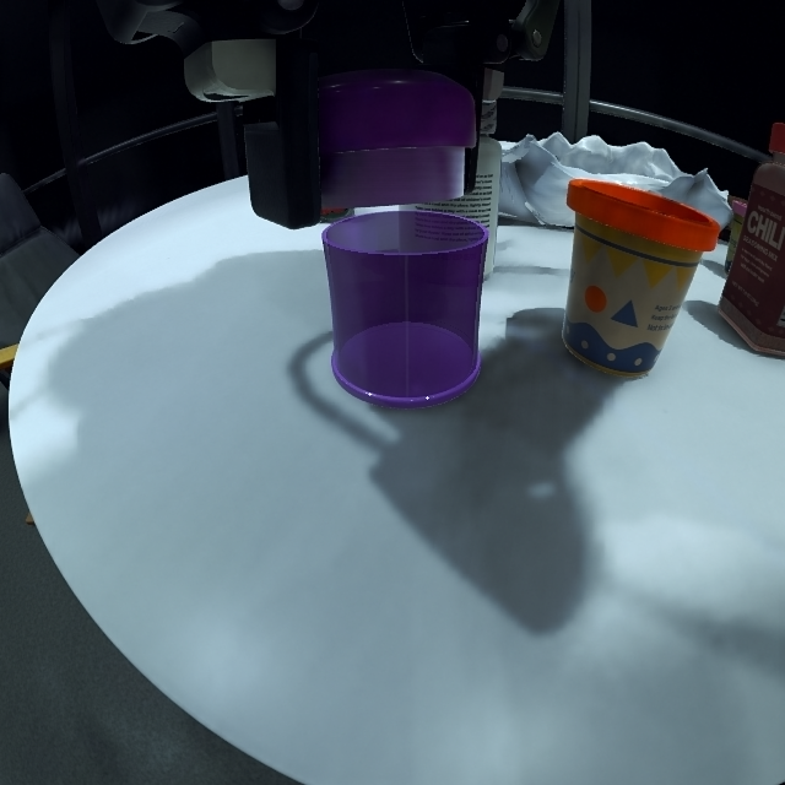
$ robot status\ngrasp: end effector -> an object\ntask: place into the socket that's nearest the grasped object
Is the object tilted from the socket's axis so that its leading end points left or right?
right
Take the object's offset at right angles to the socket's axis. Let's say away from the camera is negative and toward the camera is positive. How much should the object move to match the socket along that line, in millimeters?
-4.8 mm
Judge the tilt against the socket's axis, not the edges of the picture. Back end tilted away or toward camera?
away
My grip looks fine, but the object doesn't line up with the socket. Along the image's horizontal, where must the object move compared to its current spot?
To the right of it.
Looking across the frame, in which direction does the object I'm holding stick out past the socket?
To the left.
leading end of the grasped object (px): (380,195)
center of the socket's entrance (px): (405,228)
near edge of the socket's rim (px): (408,253)
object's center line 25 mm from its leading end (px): (373,95)
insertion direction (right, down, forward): [0.02, 0.77, 0.63]
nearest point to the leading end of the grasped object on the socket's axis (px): (404,191)
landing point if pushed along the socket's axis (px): (381,233)
